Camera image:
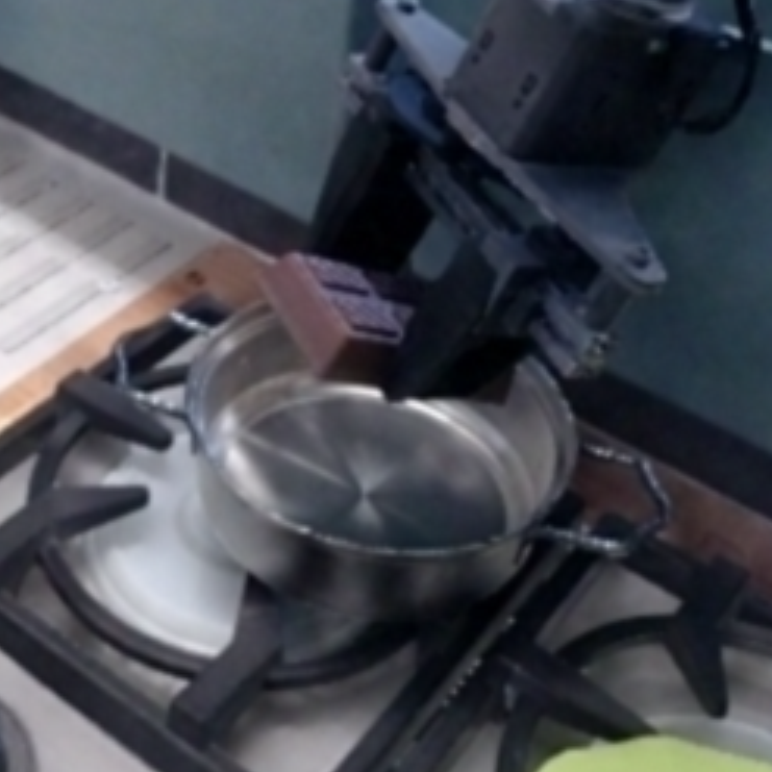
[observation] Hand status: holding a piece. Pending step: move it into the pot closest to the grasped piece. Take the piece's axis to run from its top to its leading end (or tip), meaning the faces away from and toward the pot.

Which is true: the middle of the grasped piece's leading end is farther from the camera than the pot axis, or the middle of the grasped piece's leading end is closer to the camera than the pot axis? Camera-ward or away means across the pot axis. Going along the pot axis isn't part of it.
Closer
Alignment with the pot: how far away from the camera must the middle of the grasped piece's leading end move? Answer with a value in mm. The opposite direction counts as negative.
10.0
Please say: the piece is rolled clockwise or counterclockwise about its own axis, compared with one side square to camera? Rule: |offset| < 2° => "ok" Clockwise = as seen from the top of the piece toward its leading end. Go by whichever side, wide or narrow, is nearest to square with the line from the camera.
Clockwise
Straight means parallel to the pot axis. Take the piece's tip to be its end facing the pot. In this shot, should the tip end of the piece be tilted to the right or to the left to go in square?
It should be tilted to the right.
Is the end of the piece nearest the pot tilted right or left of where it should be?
left
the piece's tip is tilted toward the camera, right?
yes
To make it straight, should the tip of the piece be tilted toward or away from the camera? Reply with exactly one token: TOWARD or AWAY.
AWAY
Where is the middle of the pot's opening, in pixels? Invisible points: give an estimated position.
(379, 405)
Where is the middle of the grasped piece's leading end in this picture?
(381, 344)
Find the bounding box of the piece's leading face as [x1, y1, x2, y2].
[248, 275, 505, 408]
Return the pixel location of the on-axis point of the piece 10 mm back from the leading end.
(405, 313)
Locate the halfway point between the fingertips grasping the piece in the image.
(381, 337)
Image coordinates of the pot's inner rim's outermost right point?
(572, 446)
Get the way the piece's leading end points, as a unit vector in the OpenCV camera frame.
[-0.55, 0.78, 0.30]
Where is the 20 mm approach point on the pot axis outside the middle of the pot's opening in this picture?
(391, 343)
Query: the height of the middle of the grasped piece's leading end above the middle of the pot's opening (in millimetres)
26.9 mm
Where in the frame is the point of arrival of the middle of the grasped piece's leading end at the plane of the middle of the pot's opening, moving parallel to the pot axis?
(365, 430)
